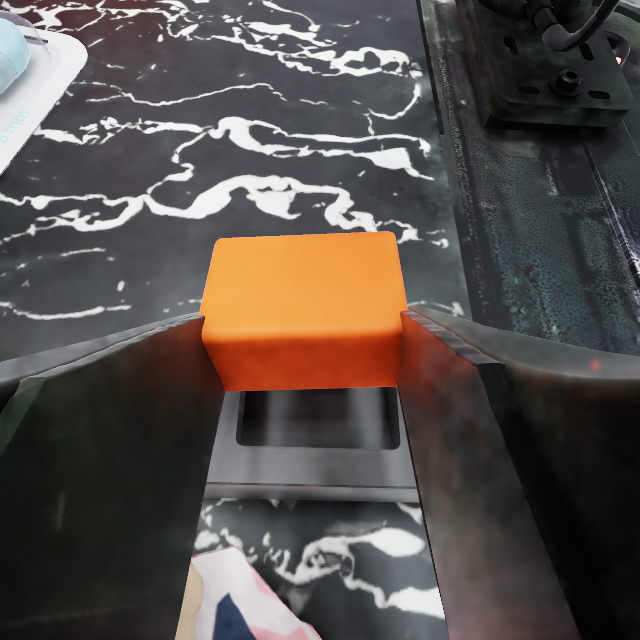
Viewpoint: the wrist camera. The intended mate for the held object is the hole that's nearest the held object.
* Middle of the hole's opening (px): [319, 390]
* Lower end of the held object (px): [309, 339]
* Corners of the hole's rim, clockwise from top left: [245, 336], [393, 341], [401, 449], [234, 445]
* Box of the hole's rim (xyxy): [234, 336, 401, 449]
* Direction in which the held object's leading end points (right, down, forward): [0.05, 0.65, 0.76]
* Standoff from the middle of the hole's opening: 20.3 mm
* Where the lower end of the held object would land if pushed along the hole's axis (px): [306, 369]
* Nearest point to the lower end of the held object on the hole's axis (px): [324, 362]

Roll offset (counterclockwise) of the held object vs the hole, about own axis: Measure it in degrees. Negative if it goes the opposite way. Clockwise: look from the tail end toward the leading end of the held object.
1

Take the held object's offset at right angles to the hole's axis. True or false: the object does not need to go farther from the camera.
True

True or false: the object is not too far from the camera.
False

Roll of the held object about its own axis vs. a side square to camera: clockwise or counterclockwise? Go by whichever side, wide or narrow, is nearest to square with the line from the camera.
Clockwise

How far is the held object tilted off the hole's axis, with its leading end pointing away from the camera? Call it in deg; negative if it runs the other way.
-11

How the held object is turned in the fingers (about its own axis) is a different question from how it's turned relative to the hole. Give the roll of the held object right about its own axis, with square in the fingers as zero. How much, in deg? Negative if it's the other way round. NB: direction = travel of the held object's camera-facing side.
0
